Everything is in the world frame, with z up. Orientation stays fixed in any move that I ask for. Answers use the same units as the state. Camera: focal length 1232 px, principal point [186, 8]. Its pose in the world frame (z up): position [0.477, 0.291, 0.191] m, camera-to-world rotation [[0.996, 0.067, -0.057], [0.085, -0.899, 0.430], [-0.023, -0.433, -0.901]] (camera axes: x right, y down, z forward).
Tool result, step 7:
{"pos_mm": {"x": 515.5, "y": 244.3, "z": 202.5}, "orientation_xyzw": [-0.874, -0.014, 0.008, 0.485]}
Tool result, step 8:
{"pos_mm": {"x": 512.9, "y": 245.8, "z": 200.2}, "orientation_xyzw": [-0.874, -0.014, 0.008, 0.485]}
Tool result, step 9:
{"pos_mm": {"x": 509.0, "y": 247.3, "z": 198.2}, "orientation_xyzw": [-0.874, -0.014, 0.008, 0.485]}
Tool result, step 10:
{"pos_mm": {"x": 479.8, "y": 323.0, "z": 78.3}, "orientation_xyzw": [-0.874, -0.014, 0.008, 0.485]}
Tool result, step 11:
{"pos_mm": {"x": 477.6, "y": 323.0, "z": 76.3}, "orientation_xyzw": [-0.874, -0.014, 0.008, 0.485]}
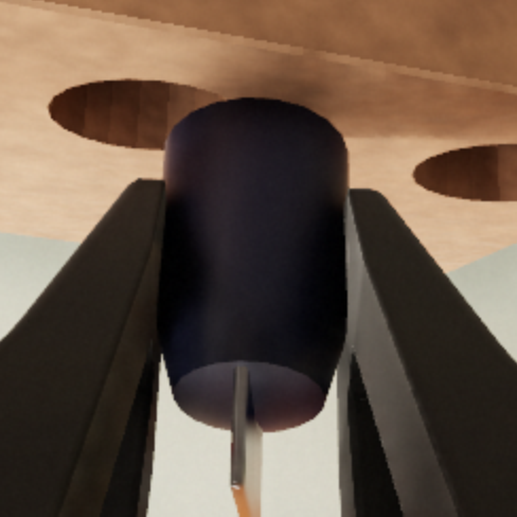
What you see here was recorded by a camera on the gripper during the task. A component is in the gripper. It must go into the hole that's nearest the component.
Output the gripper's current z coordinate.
76.3

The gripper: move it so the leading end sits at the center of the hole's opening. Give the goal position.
{"x": 466.3, "y": 326.5, "z": 76.0}

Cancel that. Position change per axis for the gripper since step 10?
{"x": -2.2, "y": 0.0, "z": -2.0}

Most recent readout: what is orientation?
[-0.874, -0.014, 0.008, 0.485]
